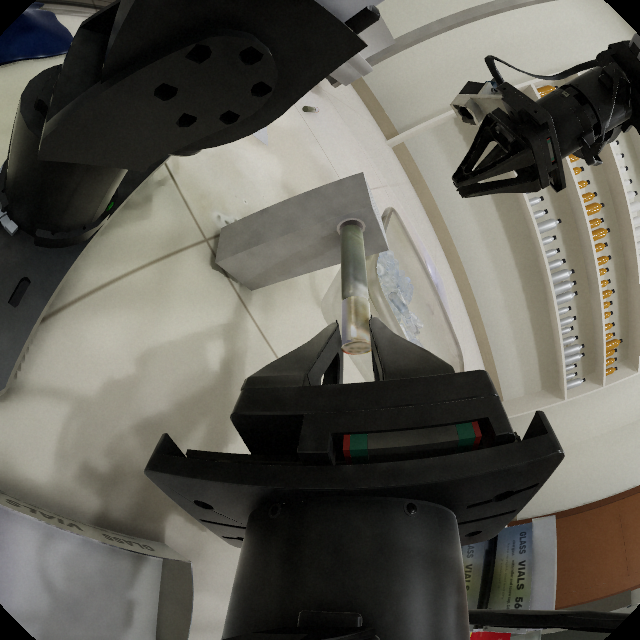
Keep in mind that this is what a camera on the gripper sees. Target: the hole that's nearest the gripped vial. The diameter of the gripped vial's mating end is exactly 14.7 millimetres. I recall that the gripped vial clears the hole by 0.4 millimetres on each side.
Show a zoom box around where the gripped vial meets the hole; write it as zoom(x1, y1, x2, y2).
zoom(290, 170, 420, 300)
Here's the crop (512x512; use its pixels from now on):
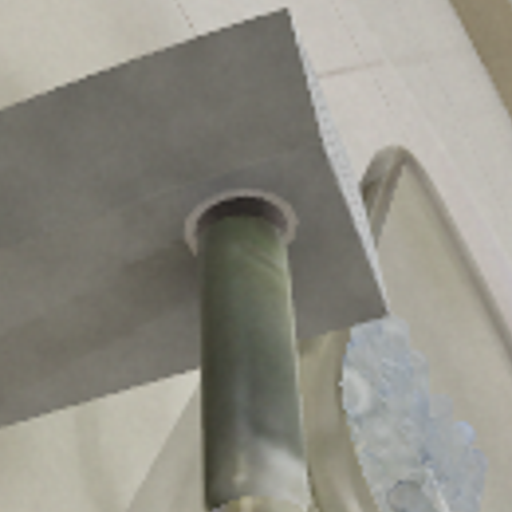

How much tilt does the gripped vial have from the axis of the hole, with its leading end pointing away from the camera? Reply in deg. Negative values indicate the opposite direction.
6

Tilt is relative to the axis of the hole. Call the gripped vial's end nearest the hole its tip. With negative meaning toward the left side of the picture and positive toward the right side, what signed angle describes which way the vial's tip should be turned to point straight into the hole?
-4°

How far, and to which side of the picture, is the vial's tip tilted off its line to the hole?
4° to the right
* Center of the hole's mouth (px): [240, 228]
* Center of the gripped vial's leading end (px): [241, 244]
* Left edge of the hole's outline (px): [194, 236]
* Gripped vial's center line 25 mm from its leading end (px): [248, 356]
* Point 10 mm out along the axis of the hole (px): [248, 274]
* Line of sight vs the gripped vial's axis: 42°
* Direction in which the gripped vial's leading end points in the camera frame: [0.03, -0.86, 0.51]
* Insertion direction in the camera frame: [-0.06, -0.90, 0.43]
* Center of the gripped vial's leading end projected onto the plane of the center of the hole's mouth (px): [240, 238]
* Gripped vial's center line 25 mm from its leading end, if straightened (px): [260, 365]
